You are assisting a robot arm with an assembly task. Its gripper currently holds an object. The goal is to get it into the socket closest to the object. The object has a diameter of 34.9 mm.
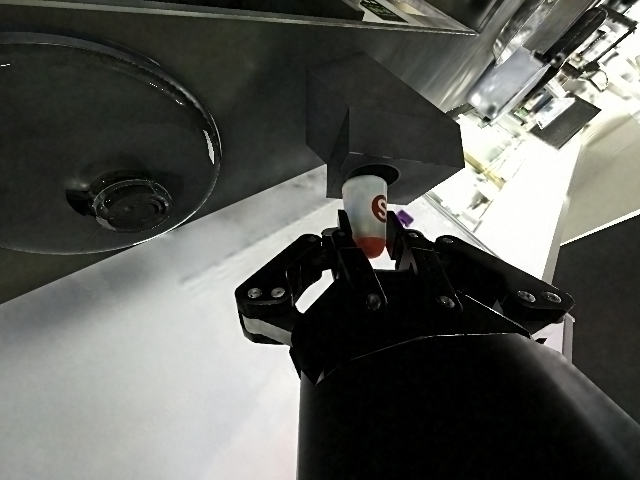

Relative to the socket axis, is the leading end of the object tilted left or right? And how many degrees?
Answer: 1 deg left
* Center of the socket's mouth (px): (372, 178)
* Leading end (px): (364, 184)
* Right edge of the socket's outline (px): (398, 176)
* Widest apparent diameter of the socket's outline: 52 px
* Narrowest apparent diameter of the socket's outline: 24 px
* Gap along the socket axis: 3.1 mm
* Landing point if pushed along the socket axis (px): (364, 180)
